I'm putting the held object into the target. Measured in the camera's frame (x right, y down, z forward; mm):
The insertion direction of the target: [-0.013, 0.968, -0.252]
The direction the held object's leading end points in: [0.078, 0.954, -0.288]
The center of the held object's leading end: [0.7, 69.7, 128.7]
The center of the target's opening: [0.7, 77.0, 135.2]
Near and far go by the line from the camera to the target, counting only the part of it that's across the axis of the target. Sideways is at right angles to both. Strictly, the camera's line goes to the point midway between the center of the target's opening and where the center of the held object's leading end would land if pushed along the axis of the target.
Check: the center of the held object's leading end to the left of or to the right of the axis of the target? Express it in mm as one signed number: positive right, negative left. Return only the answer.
0
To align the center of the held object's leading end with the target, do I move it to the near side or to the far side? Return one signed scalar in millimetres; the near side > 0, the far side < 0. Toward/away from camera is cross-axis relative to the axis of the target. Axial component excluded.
-8
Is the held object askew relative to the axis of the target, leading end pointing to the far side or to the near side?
near side
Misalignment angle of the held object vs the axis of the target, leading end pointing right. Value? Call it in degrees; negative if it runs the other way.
+5
